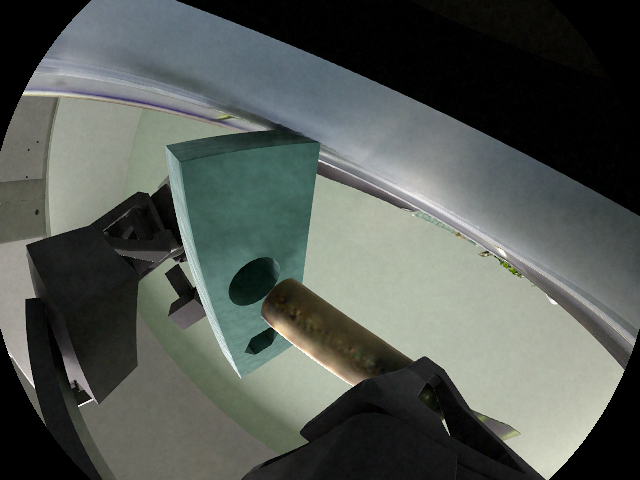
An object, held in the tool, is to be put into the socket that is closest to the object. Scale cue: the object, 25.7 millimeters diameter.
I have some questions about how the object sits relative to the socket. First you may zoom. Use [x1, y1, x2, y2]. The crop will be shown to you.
[150, 220, 410, 480]
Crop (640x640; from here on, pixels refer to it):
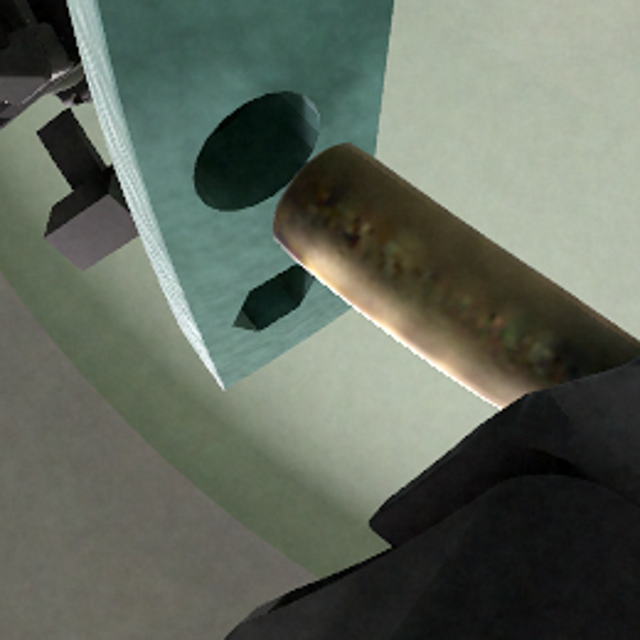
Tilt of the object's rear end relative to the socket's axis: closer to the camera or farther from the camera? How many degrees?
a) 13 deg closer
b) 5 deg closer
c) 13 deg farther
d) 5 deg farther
c
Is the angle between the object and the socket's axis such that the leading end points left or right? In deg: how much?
Left, 8 deg
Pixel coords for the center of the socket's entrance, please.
(259, 154)
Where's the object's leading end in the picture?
(307, 186)
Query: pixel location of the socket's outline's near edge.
(225, 116)
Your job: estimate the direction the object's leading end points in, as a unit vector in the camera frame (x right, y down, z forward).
[-0.80, -0.52, 0.29]
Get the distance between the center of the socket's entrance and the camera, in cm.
12.0 cm
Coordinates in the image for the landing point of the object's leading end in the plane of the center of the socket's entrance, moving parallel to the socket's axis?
(272, 148)
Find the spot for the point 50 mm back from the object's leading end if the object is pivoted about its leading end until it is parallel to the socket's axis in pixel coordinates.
(493, 366)
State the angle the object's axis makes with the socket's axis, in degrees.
15 deg
